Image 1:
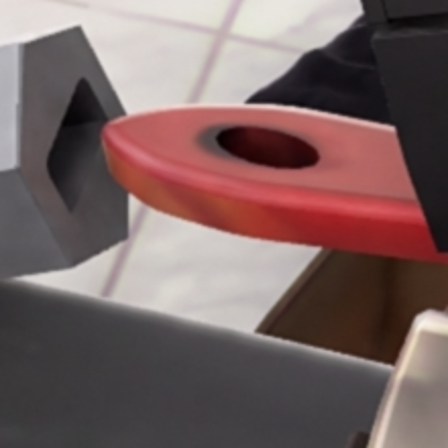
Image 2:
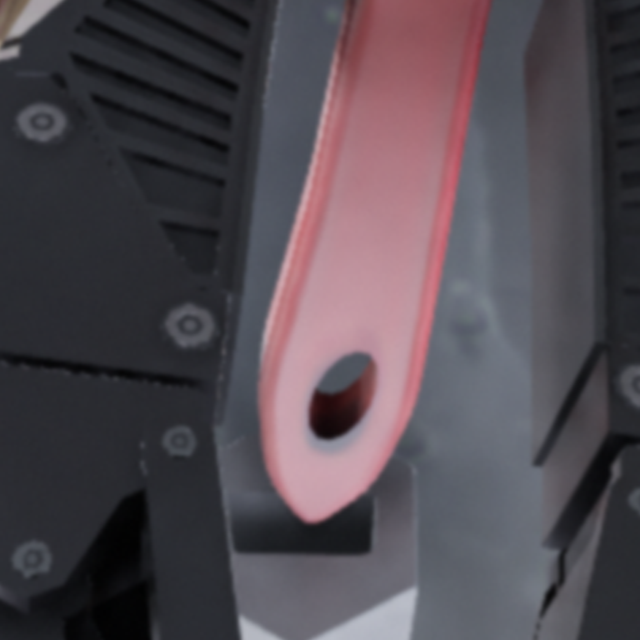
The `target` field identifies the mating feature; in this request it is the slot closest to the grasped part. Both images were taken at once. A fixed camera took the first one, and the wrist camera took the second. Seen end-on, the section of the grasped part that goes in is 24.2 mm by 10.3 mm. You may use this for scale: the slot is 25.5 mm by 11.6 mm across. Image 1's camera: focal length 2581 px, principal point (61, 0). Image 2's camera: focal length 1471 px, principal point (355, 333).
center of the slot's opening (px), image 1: (77, 142)
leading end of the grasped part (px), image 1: (105, 144)
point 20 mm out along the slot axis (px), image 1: (181, 124)
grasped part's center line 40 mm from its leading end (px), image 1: (328, 179)
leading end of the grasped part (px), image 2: (310, 506)
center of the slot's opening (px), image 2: (300, 523)
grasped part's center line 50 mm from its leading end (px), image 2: (361, 272)
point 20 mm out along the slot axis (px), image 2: (300, 466)
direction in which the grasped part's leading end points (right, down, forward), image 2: [-0.17, 0.75, 0.64]
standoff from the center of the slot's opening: 5.8 mm
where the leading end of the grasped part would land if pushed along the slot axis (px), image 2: (310, 521)
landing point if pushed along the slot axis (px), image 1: (75, 150)
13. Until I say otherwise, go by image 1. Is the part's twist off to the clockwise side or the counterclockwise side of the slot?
clockwise
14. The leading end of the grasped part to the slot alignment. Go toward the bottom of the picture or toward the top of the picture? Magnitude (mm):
up, 1.2 mm
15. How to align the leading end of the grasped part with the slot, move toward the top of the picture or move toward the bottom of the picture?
up
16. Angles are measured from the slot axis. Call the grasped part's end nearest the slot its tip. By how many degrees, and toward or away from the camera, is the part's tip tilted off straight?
3 degrees, toward the camera.
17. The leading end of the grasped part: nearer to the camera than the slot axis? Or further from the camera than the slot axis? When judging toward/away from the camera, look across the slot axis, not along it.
nearer
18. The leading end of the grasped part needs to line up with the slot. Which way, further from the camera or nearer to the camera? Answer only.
further
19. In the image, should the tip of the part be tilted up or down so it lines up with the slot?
down
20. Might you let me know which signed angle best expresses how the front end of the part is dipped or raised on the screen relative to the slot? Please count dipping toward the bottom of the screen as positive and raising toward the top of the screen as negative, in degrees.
-17°
